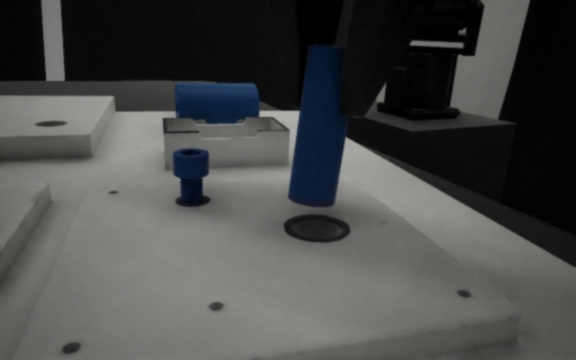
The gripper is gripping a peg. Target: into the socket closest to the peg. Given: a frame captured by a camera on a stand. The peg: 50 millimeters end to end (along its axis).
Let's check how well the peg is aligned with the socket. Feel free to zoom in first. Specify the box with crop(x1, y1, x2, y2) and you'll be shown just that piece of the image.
crop(250, 10, 520, 280)
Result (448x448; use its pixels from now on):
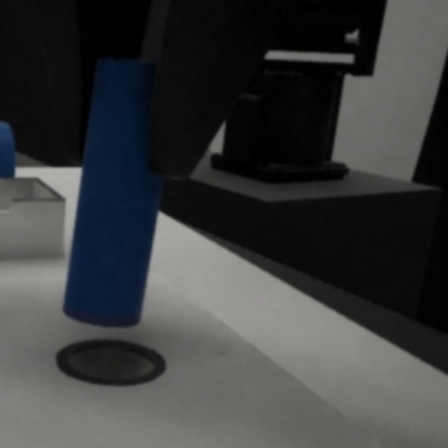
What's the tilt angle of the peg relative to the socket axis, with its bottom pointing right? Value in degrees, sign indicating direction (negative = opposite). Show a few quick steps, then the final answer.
Bottom at [101, 317]
30 mm back along its center line: [122, 169]
If it were straight, that would be at [110, 169]
The difference has a component of 12.6 px right
At about 5.21 px/mm, that's 12.6 / 5.21 = 2.4 mm
Its rear end leans asin(2.4 / 30) = 5° that way, so its bottom points left
Final answer: -5
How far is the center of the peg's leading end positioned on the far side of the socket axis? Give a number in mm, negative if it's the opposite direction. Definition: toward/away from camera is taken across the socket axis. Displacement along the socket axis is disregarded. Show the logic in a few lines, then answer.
Bottom at [101, 317], socket at [110, 360]
Gap along the axis ≈ 7.1 mm
Pushed straight in, it lands at [99, 349]
Its miss has a component of 10.4 px to the far side
Scale that way ≈ 2.0 px/mm
Offset = 10.4 / 2.0 = 5.2 mm
Final answer: +5.2
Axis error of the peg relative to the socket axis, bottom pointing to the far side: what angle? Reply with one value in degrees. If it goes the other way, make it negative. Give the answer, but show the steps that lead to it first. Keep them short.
Bottom at [101, 317]
30 mm back along its center line: [122, 169]
If it were straight, that would be at [110, 169]
The difference has a component of 3.4 px to the far side
At about 0.85 px/mm, that's 3.4 / 0.85 = 4.0 mm
Its rear end leans asin(4.0 / 30) = 8° that way, so its bottom points to the near side
Final answer: -8
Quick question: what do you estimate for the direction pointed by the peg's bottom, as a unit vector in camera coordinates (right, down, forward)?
[-0.13, 0.97, 0.19]
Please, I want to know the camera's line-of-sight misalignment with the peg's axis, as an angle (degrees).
77°
